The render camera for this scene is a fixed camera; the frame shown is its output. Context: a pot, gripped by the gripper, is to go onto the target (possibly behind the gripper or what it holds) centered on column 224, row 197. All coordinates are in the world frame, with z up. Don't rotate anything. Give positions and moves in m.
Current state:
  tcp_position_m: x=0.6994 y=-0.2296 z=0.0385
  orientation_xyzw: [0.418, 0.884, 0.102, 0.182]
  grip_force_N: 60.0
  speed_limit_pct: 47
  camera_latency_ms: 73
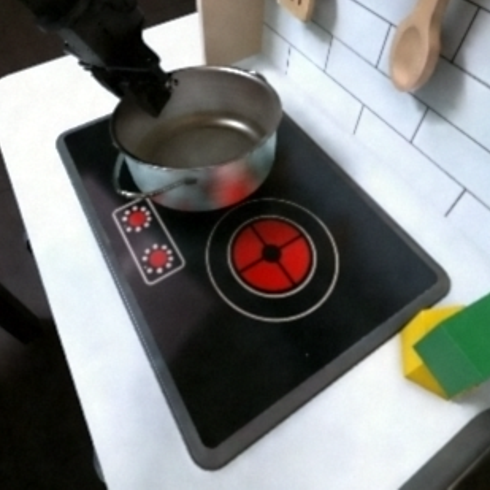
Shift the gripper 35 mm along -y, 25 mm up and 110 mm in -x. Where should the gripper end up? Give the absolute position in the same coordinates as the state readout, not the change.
x=0.5894 y=-0.2646 z=0.0635

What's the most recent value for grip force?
60.0 N
